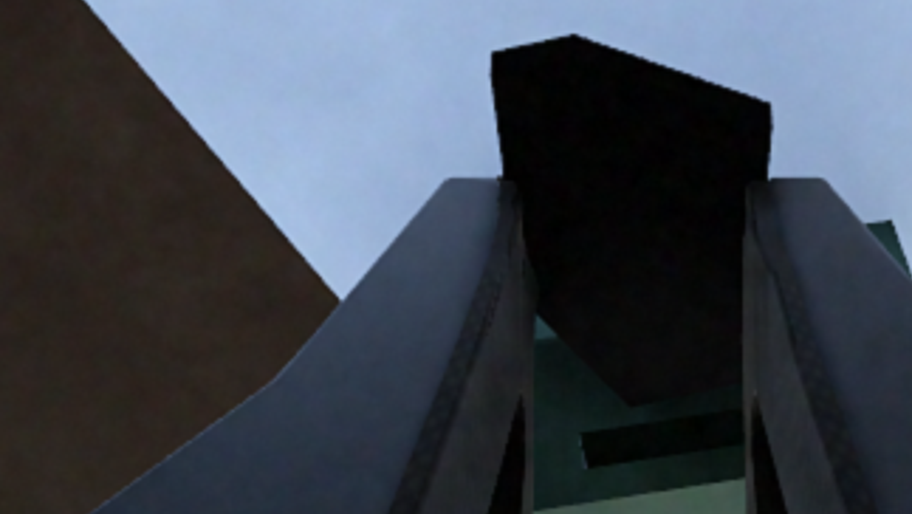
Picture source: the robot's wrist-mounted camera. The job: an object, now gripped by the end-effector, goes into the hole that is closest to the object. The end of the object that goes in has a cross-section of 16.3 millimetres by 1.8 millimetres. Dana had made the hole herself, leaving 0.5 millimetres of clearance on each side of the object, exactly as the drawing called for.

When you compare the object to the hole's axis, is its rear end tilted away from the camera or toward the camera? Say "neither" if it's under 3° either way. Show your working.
If it were straight, the object would be seen about 25° from end-on
It's seen about 33° from end-on
Its rear end leans 33 - 25 = 8° away from the camera, so its leading end points toward the camera
Answer: Away
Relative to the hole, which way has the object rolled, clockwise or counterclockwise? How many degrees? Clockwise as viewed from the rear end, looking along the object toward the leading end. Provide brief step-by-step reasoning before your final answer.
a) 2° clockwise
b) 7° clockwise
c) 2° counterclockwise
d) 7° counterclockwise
Across its leading end, its midline runs from (623, 398) to (712, 390)
Matched to the hole, that would run from (623, 402) to (711, 386)
So it's rolled about 7° clockwise
Answer: b
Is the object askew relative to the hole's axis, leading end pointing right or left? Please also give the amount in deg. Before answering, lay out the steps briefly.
Leading end at (667, 394)
30 mm back along its center line: (600, 129)
If it were straight, that would be at (641, 180)
The difference has a component of 35.8 px left
At about 16.69 px/mm, that's 35.8 / 16.69 = 2.1 mm
Its rear end leans asin(2.1 / 30) = 4° that way, so its leading end points right
Answer: Right, 4°
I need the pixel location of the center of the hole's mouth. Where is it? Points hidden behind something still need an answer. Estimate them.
(697, 433)
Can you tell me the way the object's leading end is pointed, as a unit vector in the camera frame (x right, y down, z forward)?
[0.15, 0.63, 0.76]
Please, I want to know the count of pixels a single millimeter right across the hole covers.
13.5
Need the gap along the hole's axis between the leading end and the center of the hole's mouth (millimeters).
3.0 mm
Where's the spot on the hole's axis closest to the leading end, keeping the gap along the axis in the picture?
(695, 416)
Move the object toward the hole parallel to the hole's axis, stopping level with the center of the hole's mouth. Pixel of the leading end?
(669, 411)
